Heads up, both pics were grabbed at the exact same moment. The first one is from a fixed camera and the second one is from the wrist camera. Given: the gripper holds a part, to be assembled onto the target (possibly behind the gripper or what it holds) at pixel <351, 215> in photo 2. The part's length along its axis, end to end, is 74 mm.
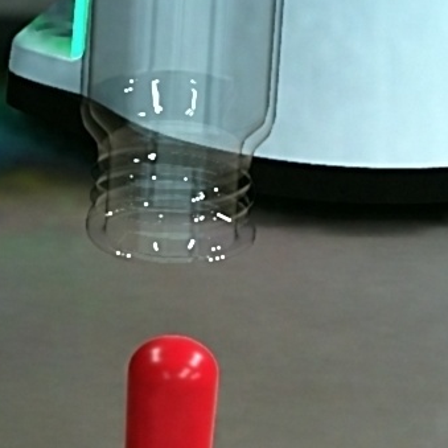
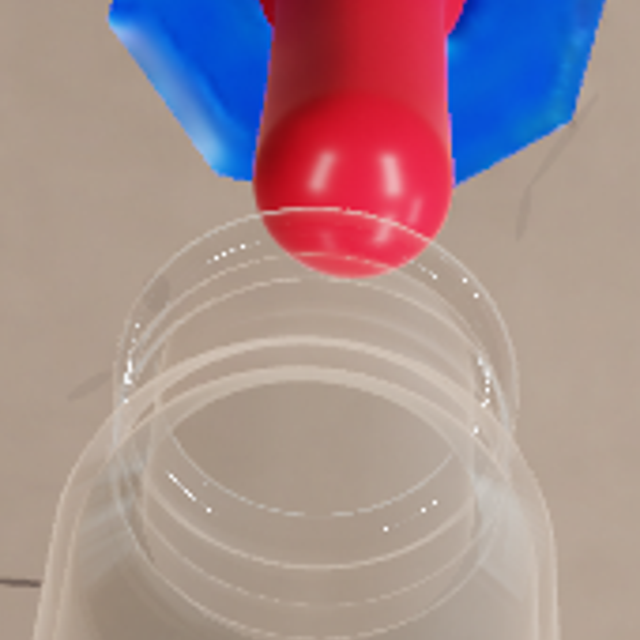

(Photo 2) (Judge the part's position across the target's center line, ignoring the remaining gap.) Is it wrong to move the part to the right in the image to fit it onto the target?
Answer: No
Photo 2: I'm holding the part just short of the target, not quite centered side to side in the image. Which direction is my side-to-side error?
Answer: Leftward.
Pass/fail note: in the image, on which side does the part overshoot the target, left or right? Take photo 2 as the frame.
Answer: Left
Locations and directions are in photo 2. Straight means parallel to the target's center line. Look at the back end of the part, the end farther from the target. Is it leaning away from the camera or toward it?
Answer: Away
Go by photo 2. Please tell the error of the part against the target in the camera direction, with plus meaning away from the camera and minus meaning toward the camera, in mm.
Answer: +2.9 mm
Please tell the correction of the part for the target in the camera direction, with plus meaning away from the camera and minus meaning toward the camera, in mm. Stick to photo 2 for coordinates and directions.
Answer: -2.9 mm
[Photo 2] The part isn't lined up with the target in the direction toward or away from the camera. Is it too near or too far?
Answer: Too far
